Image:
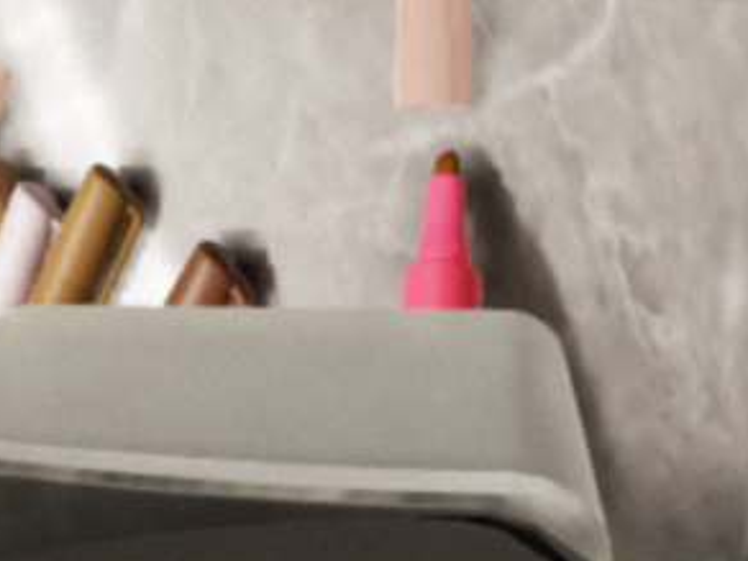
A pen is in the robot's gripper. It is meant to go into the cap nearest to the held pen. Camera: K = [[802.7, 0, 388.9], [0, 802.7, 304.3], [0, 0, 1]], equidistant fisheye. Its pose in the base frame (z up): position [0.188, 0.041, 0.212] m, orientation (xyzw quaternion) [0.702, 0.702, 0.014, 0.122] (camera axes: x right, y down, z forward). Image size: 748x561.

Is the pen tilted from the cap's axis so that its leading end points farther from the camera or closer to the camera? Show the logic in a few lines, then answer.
If it were straight, the pen would be seen about 90° from end-on
It's seen about 62° from end-on
Its back end leans 90 - 62 = 28° closer to the camera, so its leading end points farther from the camera
Answer: farther

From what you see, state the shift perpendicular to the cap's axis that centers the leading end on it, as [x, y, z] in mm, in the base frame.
[-0.1, -3.6, 0.6]

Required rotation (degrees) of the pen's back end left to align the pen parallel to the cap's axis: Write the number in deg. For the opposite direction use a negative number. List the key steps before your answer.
Leading end at x=449, y=149
30 mm back along its center line: x=443, y=290
If it were straight, that would be at x=447, y=294
The difference has a component of 4.7 px left
At about 5.04 px/mm, that's 4.7 / 5.04 = 0.9 mm
Its back end leans asin(0.9 / 30) = 2° that way, so its leading end points right
Answer: -2

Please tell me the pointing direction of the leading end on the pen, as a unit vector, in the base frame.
[-0.88, 0.00, -0.47]

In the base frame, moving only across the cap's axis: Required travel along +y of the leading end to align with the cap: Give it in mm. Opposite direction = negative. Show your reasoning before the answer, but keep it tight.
Move right ≈ -3.7 mm, along [0.02, 1.00, -0.09]
Move farther from the camera ≈ -0.3 mm, along [-0.01, -0.09, -1.00]
y: -3.7 × 1.0 + -0.3 × -0.09 = -3.7 mm
Answer: -3.7

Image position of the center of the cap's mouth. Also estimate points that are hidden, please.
x=431, y=107

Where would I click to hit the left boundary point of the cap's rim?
x=404, y=106

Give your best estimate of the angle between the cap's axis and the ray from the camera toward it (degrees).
87

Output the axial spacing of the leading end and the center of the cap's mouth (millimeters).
8.6

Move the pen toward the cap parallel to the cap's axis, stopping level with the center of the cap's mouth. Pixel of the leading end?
x=449, y=107

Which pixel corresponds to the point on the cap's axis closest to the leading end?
x=431, y=149

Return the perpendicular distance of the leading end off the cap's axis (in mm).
3.7
